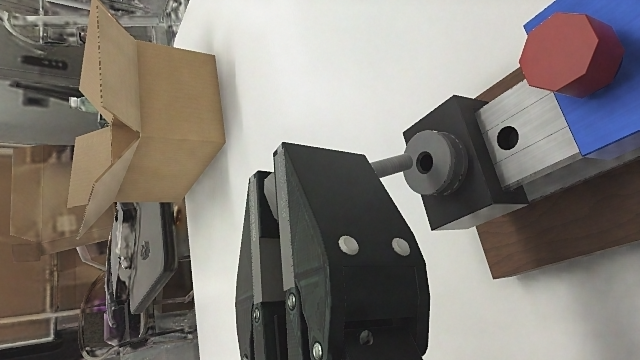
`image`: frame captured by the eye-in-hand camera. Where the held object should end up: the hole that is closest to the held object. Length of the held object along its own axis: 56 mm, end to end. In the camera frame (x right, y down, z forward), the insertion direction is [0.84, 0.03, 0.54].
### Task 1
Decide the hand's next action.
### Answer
Swing the held object's rear end 13.7° toward the top of the picture and 5.3° away from the viewer, pivoting on its leading end. Then push it straight in.
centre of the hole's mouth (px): (424, 162)
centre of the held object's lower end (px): (408, 161)
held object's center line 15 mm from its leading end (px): (378, 169)
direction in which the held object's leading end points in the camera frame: [0.78, -0.21, 0.59]
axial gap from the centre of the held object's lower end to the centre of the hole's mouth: 8.6 mm
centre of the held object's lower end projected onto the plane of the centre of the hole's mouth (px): (425, 162)
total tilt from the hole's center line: 14.7°
